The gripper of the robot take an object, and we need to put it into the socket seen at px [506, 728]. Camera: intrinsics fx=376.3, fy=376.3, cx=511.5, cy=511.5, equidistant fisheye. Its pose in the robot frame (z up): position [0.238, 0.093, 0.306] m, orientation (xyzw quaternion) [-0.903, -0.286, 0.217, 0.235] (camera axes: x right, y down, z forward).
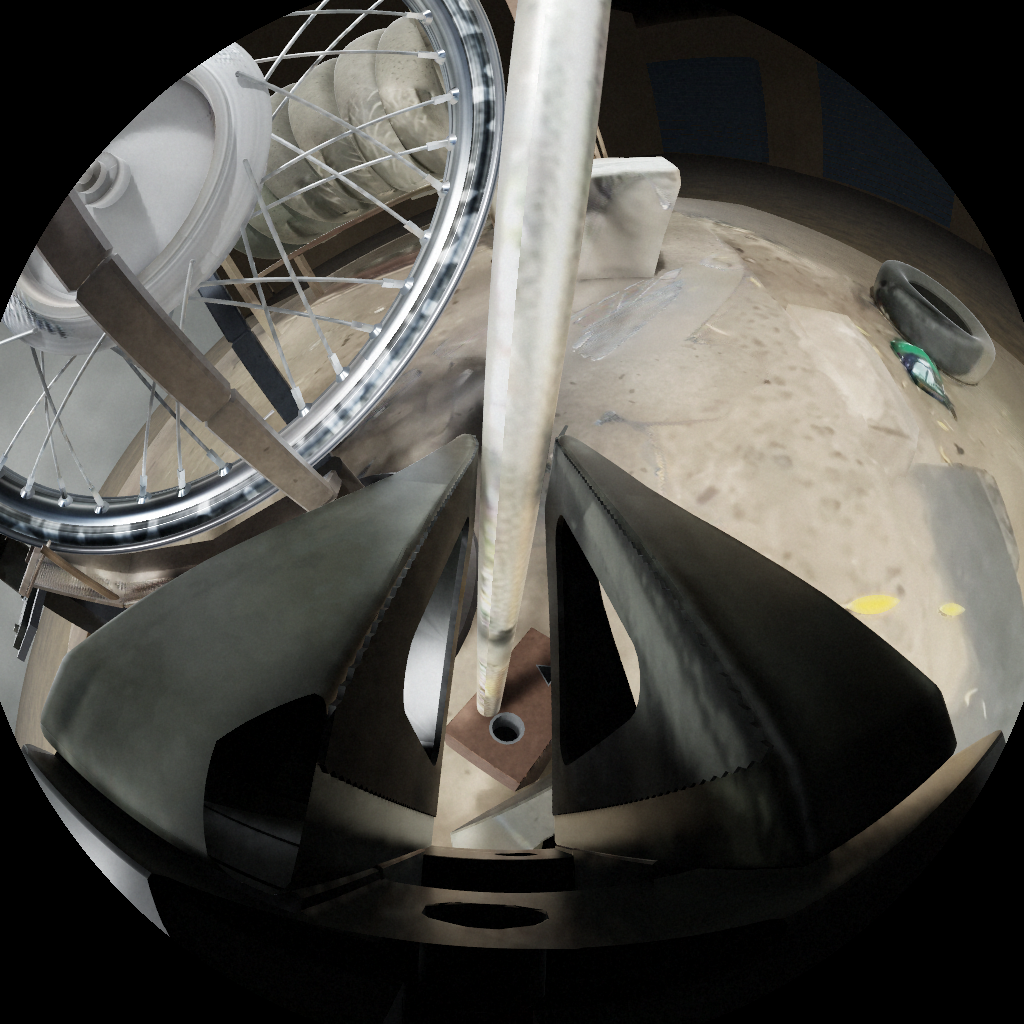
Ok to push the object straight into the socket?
Not yet. Swing the object's tail end 5° away from the camera, pivoting on its leading end. Move the object 12 mm right and 12 mm towards the camera. Then slide it straight in.

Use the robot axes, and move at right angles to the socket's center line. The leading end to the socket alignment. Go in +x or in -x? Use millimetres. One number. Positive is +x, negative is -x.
17

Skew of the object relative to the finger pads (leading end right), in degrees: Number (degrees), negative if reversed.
0

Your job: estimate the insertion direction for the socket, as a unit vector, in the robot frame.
[-0.08, -0.42, -0.90]

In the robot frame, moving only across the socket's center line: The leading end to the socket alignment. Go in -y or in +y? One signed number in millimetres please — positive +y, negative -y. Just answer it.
-3

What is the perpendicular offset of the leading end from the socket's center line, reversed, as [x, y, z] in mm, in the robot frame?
[16.7, -2.9, -0.1]
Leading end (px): (488, 706)
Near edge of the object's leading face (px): (486, 716)
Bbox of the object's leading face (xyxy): [476, 695, 500, 716]
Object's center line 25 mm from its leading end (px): (490, 693)
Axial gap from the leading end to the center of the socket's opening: 1 mm
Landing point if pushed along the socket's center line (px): (488, 706)
